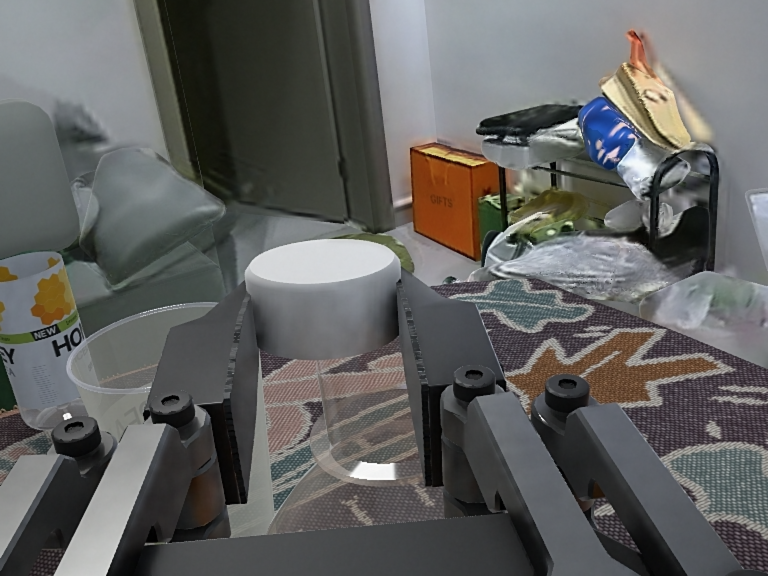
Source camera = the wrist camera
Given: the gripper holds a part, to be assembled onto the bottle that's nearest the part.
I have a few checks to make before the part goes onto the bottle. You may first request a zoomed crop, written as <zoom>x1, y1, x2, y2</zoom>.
<zoom>60, 90, 520, 550</zoom>
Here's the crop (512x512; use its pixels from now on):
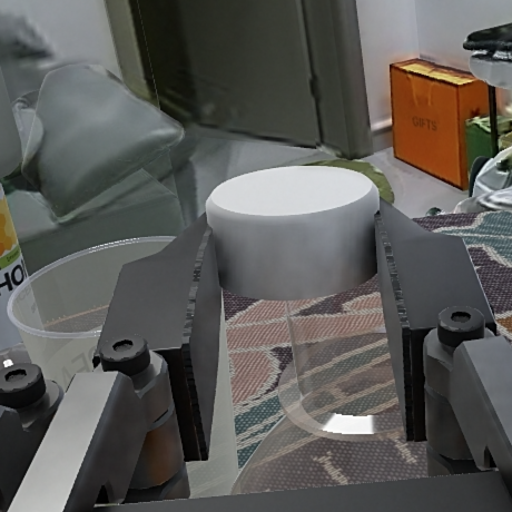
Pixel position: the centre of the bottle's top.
x=373, y=371
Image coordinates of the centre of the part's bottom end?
x=298, y=265
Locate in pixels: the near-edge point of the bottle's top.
x=384, y=428
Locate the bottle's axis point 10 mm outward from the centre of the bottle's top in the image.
x=367, y=326
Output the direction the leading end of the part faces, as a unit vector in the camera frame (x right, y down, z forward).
[0.05, 0.94, 0.34]
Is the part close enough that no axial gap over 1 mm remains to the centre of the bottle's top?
No
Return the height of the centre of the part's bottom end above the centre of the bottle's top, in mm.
20.2
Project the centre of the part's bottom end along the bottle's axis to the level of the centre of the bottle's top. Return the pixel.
x=312, y=355
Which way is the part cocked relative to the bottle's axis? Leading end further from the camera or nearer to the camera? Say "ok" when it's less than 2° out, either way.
Nearer
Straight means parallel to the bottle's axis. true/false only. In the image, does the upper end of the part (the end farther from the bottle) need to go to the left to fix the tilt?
true
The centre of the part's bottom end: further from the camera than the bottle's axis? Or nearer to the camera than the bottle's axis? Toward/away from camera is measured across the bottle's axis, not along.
Further
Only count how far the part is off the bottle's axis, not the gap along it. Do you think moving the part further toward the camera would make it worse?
No
